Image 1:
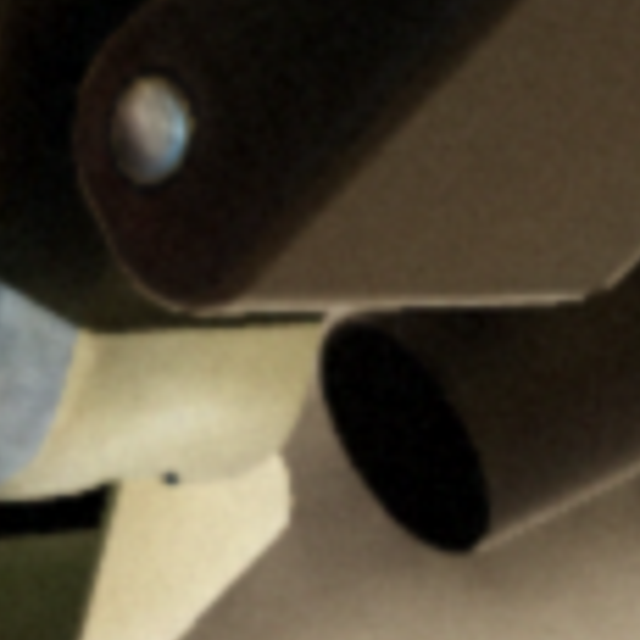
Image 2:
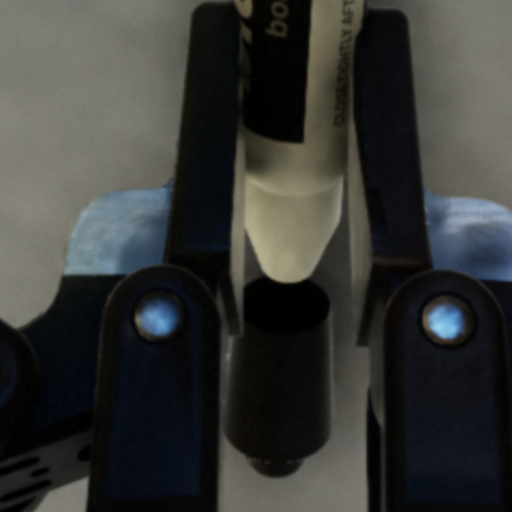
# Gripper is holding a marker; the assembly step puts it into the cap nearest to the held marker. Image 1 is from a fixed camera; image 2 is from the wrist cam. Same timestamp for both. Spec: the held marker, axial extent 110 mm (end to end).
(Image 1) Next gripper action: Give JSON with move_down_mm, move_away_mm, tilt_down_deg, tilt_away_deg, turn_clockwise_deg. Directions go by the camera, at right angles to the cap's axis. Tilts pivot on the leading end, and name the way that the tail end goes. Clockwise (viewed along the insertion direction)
{"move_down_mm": 3.1, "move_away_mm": 2.7, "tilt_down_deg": 5, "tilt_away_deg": 5, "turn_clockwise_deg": 0}
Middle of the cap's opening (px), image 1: (408, 434)
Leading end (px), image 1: (243, 466)
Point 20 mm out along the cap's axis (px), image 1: (123, 607)
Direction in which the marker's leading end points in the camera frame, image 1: [0.80, -0.37, 0.47]
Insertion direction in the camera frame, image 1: [0.79, -0.47, 0.39]
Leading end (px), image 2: (287, 263)
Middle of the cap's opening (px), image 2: (283, 305)
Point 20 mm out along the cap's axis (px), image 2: (289, 194)
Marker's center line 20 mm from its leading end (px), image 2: (293, 155)
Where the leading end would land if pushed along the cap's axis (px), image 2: (284, 322)
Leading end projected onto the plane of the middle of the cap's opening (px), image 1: (397, 373)
